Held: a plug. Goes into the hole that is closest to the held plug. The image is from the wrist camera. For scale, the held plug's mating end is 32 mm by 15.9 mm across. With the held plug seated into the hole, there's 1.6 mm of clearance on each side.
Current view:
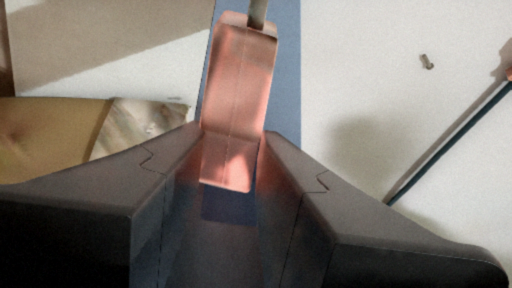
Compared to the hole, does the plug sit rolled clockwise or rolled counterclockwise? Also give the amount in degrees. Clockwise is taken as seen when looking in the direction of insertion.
clockwise, 3 degrees

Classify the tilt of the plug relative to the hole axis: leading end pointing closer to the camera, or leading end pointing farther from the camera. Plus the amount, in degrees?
closer, 28 degrees

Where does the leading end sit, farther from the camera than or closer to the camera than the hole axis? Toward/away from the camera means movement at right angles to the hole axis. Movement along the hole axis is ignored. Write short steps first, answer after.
Leading end at (224, 175), hole at (238, 175)
Gap along the axis ≈ 4.8 mm
Pushed straight in, it lands at (222, 185)
Its miss has a component of 13.9 px closer to the camera
Scale that way ≈ 2.65 px/mm
Offset = 13.9 / 2.65 = 5.2 mm
So: closer

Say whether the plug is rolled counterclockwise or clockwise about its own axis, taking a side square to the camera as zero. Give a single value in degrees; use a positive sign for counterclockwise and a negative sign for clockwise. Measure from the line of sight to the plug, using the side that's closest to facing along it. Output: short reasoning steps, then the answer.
Across its leading end, its midline runs from (197, 170) to (250, 180)
Square to the camera, that would run from (197, 170) to (250, 180)
So it's rolled about 0°
So: 0

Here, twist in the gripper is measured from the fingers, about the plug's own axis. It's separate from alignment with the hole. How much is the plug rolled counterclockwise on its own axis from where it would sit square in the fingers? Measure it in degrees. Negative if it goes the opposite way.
-2

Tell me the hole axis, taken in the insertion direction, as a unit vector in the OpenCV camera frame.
[-0.17, 0.67, 0.73]

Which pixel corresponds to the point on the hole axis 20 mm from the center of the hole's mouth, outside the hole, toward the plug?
(249, 129)
